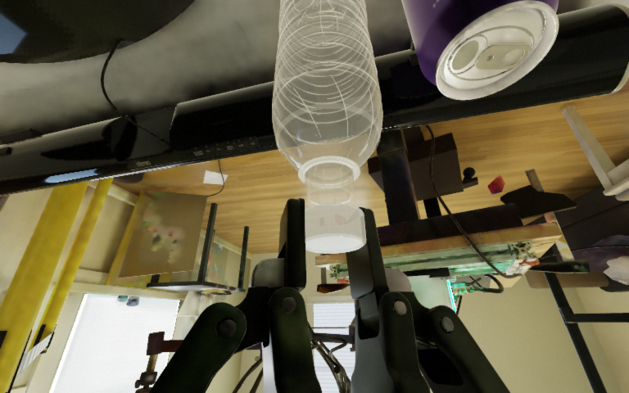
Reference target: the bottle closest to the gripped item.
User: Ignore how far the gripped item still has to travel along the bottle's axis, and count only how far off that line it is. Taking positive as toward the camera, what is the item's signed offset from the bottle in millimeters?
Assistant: +6.7 mm
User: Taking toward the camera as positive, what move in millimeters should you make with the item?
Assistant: -6.7 mm
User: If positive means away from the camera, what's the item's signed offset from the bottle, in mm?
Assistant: -6.7 mm
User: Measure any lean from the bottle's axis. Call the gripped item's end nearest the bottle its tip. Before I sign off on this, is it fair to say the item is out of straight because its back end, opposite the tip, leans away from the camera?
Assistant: No
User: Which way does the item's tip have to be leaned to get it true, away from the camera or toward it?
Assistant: Toward
